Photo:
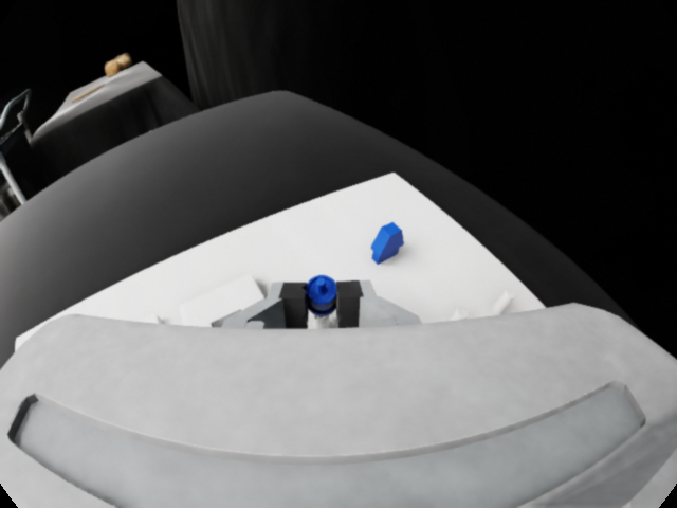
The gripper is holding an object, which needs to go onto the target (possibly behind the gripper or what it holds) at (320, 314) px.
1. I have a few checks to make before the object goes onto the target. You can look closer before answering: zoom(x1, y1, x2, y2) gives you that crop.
zoom(270, 250, 380, 360)
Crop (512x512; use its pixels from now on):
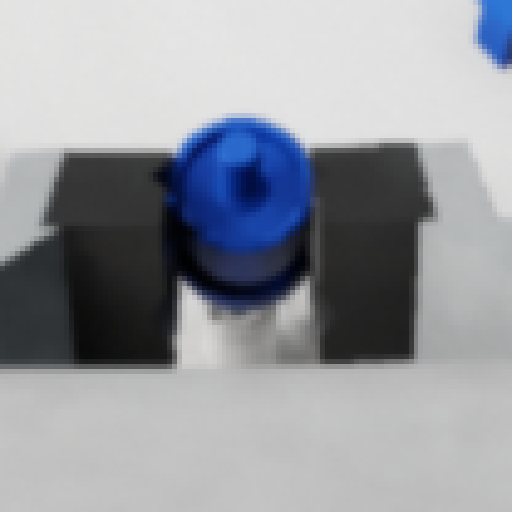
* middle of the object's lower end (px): (244, 243)
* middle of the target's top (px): (238, 299)
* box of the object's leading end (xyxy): [171, 177, 317, 313]
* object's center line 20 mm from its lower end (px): (240, 155)
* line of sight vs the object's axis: 22°
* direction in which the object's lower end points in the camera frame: [-0.03, 0.53, 0.85]
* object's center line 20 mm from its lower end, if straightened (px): (244, 123)
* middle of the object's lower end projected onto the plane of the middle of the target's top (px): (245, 317)
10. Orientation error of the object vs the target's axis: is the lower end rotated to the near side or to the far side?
far side
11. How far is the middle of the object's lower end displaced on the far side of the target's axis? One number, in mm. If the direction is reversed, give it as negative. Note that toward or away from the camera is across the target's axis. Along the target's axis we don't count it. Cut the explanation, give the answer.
-2.2
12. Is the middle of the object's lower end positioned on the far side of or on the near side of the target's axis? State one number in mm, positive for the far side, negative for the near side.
-2.2
